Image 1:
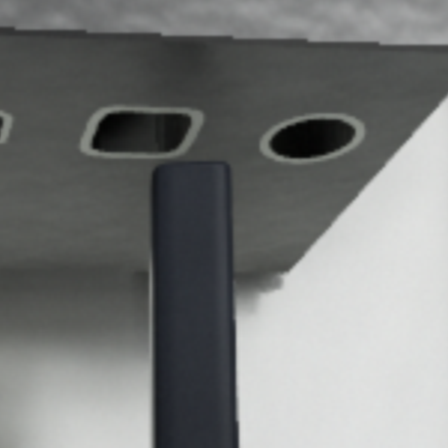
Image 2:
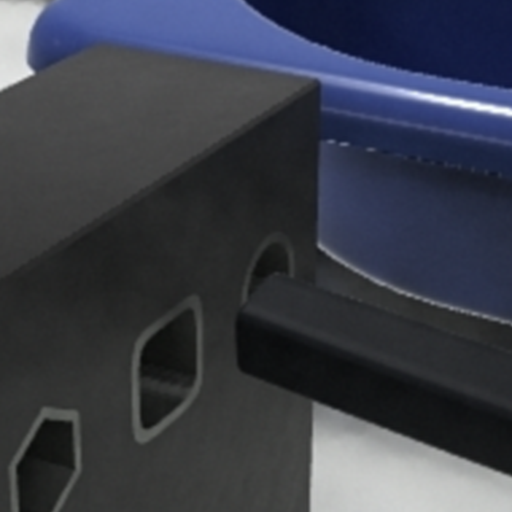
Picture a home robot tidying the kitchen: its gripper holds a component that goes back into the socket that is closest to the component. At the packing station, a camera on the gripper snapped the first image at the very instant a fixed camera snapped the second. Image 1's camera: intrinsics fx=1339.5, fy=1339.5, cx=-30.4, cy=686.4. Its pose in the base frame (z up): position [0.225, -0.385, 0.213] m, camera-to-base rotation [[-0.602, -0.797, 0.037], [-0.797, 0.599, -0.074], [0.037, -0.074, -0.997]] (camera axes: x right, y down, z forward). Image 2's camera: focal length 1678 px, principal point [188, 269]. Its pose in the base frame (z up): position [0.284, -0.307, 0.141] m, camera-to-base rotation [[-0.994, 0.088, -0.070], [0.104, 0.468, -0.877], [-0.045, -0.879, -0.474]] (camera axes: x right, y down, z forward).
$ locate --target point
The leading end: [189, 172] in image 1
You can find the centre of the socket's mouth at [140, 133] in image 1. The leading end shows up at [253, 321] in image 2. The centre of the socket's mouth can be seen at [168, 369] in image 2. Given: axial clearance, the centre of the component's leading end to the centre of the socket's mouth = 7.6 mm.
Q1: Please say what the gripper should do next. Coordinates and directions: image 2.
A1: Swing the component's rear end 4° up in the image and 3° closer to the camera, pivoting on its leading end. Turn it 9° clockwise, as seen from its rear end. Shift the component 7.0 mm down in the image and 1.2 mm closer to the camera. Then guide it straight in.
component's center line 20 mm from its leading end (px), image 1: [192, 333]
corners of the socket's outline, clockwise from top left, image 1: [103, 110], [197, 113], [175, 154], [86, 152]
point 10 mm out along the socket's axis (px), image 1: [143, 209]
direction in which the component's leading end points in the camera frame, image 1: [-0.02, -1.00, -0.01]
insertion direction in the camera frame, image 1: [-0.02, -1.00, 0.07]
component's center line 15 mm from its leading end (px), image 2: [385, 364]
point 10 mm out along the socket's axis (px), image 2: [252, 391]
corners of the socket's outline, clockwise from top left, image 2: [137, 346], [196, 301], [197, 390], [140, 439]
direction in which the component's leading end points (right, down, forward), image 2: [-0.87, -0.27, 0.41]
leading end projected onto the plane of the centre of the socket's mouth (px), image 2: [189, 305]
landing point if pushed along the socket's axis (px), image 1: [187, 113]
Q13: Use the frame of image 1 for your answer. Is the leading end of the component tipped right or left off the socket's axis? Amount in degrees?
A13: 1° right
